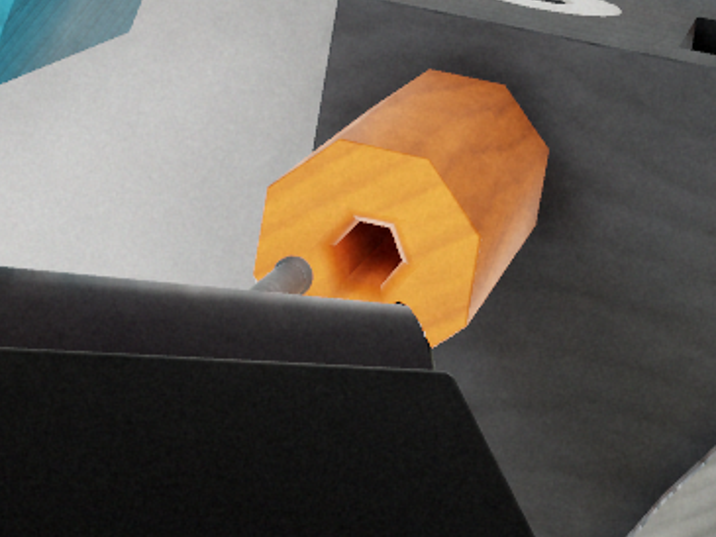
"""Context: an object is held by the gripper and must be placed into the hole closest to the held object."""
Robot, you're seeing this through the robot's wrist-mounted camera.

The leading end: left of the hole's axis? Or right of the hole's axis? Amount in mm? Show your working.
Leading end at [299, 271], hole at [364, 256]
Gap along the axis ≈ 23.4 mm
Pushed straight in, it lands at [361, 212]
Its miss has a component of 3.0 px left
Scale that way ≈ 9.92 px/mm
Offset = 3.0 / 9.92 = 0.3 mm
=> left, 0.3 mm
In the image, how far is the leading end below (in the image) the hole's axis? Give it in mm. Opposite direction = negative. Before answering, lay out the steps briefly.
Leading end at [299, 271], hole at [364, 256]
Gap along the axis ≈ 23.4 mm
Pushed straight in, it lands at [361, 212]
Its miss has a component of 44.5 px up in the image
Scale that way ≈ 10.04 px/mm
Offset = 44.5 / 10.04 = 4.4 mm
=> -4.4
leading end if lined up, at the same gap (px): [302, 321]
